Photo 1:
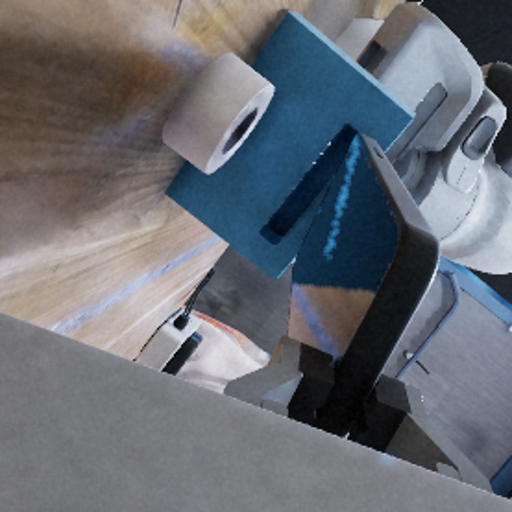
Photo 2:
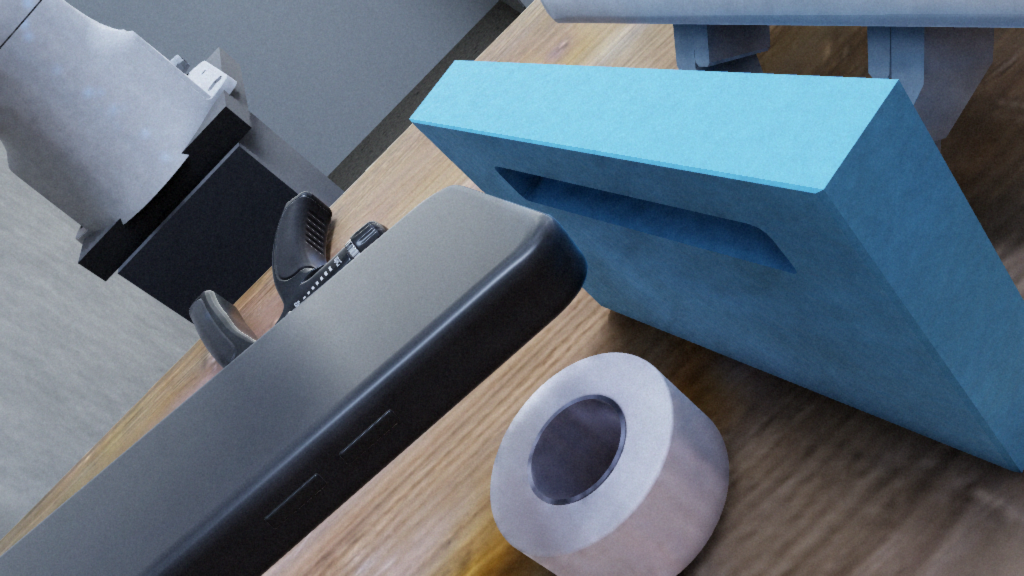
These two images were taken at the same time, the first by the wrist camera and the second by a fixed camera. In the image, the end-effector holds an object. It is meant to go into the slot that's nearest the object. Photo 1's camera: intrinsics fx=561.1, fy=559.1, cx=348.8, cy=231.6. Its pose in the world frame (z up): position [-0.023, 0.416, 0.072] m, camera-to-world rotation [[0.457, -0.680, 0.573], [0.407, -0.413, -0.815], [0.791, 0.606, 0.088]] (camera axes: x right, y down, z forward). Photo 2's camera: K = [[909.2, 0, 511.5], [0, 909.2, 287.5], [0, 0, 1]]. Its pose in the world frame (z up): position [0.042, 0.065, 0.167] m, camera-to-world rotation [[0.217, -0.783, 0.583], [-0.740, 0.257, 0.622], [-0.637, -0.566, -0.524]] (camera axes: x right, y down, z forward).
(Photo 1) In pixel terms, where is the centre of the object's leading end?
[332, 203]
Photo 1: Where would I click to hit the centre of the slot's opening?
[309, 187]
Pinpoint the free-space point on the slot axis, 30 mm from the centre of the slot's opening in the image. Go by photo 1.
[295, 203]
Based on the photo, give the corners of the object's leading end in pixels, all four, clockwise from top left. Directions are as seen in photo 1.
[351, 138], [370, 147], [314, 263], [296, 255]
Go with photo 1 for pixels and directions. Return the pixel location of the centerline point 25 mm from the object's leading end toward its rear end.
[334, 217]
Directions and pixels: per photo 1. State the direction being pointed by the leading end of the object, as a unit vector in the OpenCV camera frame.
[-0.06, -0.32, 0.94]
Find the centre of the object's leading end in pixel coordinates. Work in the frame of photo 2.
[513, 214]
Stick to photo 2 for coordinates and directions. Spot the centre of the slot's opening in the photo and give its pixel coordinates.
[618, 210]
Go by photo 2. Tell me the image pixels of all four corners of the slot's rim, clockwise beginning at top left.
[490, 164], [762, 227], [800, 275], [525, 199]
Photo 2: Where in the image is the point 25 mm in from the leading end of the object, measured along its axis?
[416, 298]
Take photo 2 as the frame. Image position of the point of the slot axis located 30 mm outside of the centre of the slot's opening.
[532, 330]
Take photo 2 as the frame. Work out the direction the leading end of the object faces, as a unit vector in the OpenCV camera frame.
[0.75, -0.65, 0.10]
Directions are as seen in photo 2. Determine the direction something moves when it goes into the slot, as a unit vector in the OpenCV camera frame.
[0.58, -0.80, 0.15]
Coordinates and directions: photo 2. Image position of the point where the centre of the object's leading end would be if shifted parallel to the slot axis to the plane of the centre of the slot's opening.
[555, 159]
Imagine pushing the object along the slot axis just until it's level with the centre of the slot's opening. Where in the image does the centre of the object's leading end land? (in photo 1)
[337, 196]
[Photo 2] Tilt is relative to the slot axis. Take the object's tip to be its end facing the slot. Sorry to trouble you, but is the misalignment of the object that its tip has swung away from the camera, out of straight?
No
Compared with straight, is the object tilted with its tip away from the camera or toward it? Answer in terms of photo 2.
It's tilted with its tip toward the camera.
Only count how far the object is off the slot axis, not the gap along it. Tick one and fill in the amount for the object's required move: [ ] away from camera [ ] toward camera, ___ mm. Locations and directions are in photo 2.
Away from camera, 3 mm
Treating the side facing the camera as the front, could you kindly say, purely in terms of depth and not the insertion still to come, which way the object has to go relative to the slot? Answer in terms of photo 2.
Toward the back
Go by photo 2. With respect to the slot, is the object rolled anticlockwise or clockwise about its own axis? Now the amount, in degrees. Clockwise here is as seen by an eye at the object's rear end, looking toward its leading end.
13° anticlockwise
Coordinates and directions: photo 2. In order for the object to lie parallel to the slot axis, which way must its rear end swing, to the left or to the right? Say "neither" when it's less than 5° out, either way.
Right
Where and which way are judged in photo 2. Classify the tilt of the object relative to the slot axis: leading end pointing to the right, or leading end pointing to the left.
Right
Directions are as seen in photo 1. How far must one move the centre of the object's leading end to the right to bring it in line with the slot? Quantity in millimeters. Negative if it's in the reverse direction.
-16
